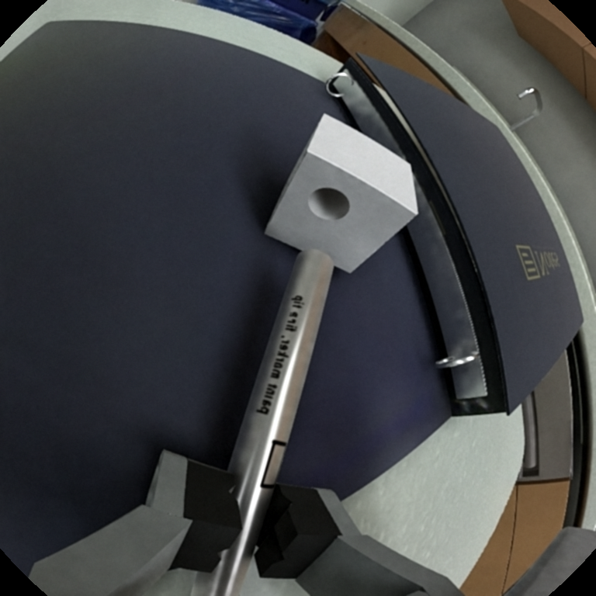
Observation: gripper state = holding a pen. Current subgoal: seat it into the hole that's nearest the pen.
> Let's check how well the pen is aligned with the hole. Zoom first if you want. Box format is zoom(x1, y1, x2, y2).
zoom(200, 110, 440, 350)
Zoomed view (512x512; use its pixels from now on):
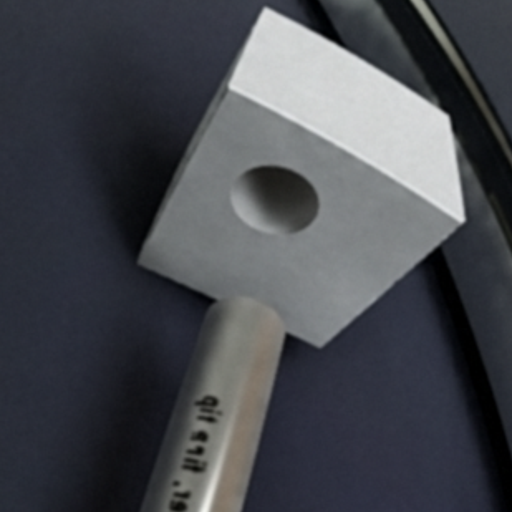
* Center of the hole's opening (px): (274, 201)
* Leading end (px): (247, 319)
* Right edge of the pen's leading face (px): (286, 329)
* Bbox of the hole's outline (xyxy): [230, 165, 319, 234]
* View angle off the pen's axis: 52°
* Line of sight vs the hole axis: 40°
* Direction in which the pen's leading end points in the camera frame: [0.26, -0.84, 0.48]
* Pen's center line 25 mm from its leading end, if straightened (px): (205, 491)
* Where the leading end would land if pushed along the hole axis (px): (266, 238)
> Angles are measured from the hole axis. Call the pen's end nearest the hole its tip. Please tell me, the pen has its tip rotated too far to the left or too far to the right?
Too far to the right.
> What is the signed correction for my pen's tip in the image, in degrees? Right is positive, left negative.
-2°
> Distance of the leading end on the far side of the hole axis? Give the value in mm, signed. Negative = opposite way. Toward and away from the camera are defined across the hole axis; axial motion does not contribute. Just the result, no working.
7.5
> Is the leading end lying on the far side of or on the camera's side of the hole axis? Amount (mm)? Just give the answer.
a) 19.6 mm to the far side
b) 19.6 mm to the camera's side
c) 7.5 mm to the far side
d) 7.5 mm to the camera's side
c
